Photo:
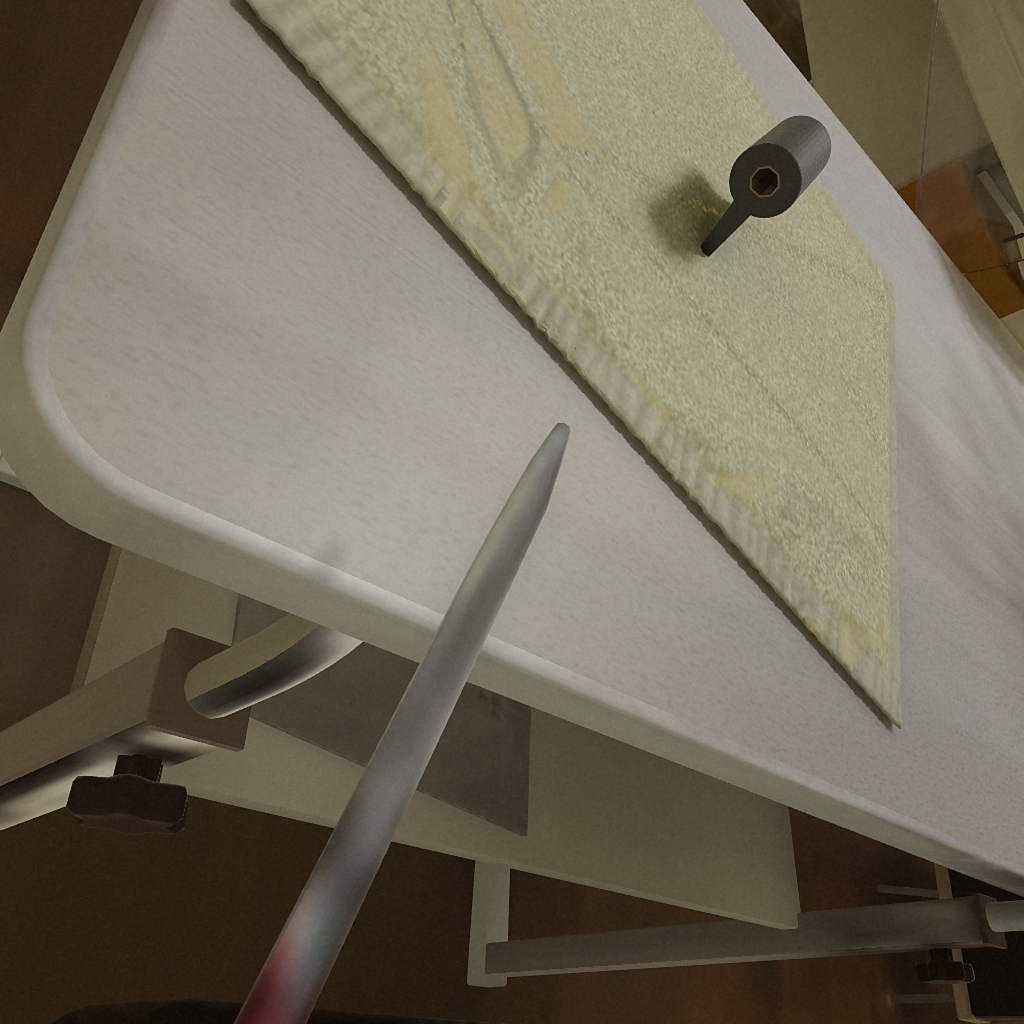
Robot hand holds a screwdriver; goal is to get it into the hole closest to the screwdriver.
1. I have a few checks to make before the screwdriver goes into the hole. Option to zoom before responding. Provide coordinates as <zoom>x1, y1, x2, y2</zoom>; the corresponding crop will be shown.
<zoom>370, 50, 890, 570</zoom>
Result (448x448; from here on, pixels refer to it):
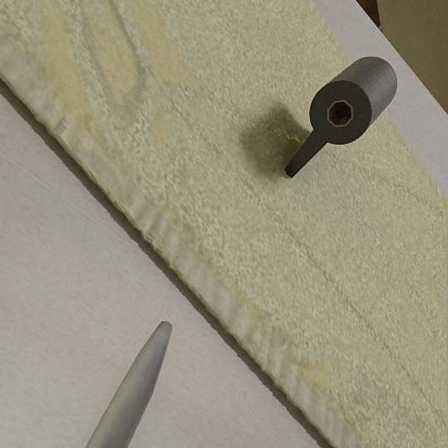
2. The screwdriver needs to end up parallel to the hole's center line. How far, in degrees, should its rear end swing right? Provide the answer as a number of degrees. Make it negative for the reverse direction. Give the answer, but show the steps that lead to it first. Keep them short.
Leading end at (166, 325)
20 mm back along its center line: (130, 396)
If it were straight, that would be at (120, 375)
The difference has a component of 8.9 px right
At about 5.5 px/mm, that's 8.9 / 5.5 = 1.6 mm
Its rear end leans asin(1.6 / 20) = 5° that way, so its leading end points left
Answer: -5
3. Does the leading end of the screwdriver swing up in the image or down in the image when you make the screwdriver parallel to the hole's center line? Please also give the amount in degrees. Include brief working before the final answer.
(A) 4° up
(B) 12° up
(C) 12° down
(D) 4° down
Leading end at (166, 325)
20 mm back along its center line: (130, 396)
If it were straight, that would be at (120, 375)
The difference has a component of 21.0 px down in the image
At about 5.02 px/mm, that's 21.0 / 5.02 = 4.2 mm
Its rear end leans asin(4.2 / 20) = 12° that way, so its leading end points up in the image
Answer: C
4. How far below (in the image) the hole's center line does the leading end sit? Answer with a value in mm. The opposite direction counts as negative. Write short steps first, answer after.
Leading end at (166, 325), hole at (339, 113)
Gap along the axis ≈ 165.0 mm
Pushed straight in, it lands at (355, 123)
Its miss has a component of 8.0 px down in the image
Scale that way ≈ 3.04 px/mm
Offset = 8.0 / 3.04 = 2.6 mm
Answer: 2.6
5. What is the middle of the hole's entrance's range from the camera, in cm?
30.4 cm
